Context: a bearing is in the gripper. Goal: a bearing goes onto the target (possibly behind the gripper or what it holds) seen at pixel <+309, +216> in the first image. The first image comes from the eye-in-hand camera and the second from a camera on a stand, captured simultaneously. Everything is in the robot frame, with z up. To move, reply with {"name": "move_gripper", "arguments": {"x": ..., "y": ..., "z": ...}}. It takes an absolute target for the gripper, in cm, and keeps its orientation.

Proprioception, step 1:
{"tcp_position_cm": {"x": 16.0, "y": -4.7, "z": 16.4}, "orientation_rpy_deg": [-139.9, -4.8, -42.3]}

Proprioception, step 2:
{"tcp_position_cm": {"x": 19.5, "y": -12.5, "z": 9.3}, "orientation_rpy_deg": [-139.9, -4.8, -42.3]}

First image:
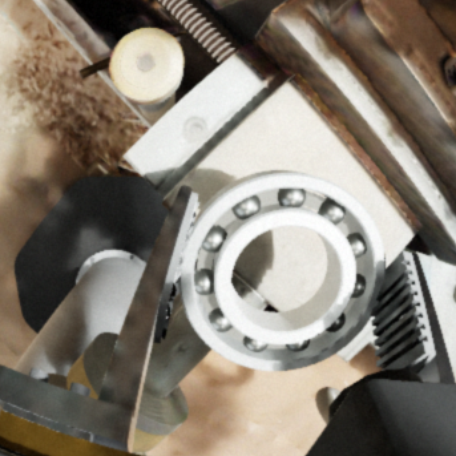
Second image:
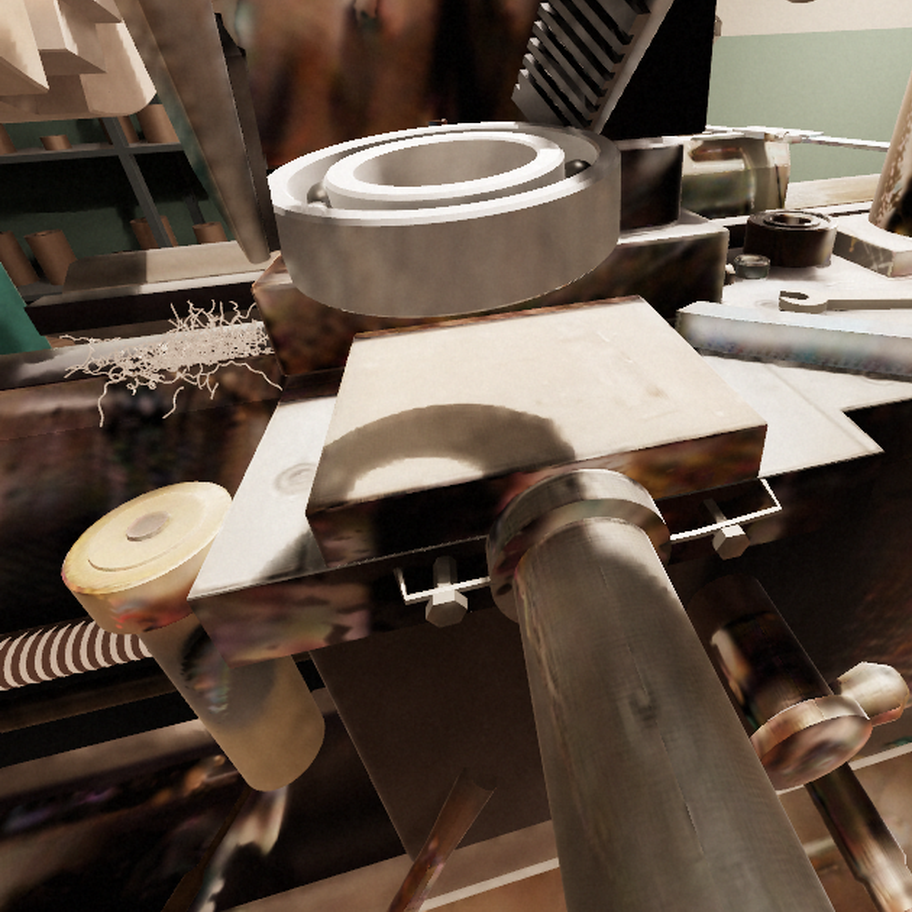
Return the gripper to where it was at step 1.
{"name": "move_gripper", "arguments": {"x": 16.0, "y": -4.7, "z": 16.4}}
